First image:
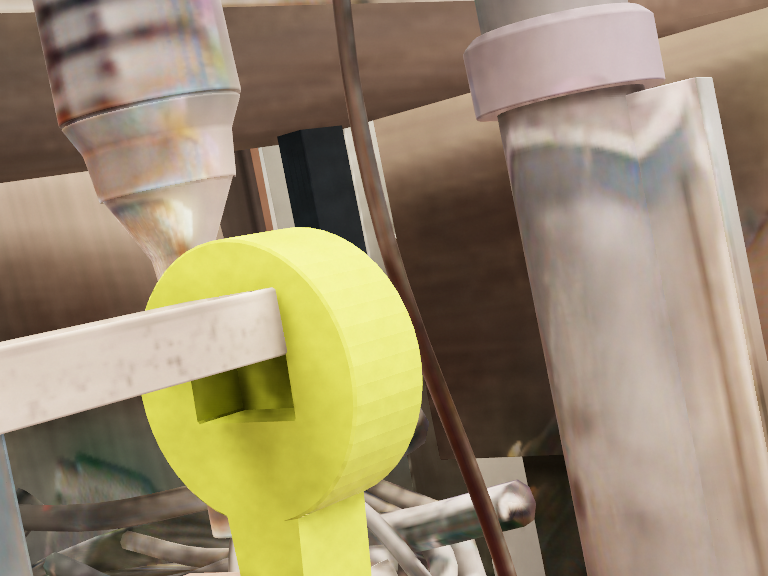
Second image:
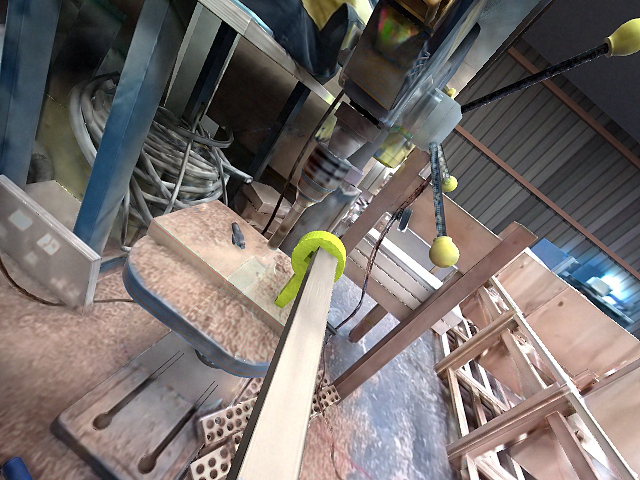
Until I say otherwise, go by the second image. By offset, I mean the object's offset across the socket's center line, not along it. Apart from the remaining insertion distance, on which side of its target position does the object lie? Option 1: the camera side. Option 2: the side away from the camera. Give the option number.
1

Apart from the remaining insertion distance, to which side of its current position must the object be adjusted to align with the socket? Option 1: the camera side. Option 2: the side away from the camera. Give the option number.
2

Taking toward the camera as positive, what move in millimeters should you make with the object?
-11 mm

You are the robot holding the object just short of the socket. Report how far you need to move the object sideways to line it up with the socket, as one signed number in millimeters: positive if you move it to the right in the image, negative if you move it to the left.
-6 mm

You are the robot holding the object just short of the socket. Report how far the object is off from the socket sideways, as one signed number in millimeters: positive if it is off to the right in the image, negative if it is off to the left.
+6 mm

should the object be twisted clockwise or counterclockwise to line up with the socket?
clockwise

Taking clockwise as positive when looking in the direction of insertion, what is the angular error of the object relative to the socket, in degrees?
-3°
